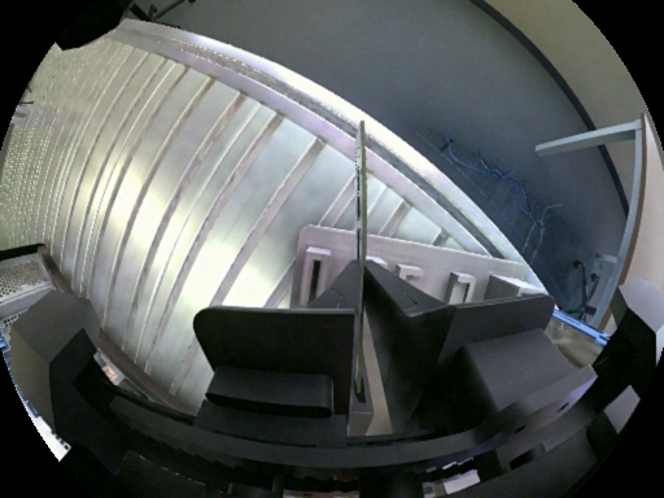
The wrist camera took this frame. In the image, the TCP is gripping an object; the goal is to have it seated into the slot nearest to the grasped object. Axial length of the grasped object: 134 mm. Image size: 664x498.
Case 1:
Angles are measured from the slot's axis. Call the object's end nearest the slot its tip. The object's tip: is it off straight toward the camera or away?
Away, by 7°.

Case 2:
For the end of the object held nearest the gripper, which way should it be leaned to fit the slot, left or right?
right

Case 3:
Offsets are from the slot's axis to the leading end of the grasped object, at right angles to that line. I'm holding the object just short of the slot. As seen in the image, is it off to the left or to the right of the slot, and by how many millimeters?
To the left, 3 mm

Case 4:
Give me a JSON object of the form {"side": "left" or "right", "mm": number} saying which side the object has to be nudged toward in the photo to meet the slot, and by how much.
{"side": "right", "mm": 3}

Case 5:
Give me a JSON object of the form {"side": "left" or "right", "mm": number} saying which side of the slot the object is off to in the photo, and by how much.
{"side": "left", "mm": 3}
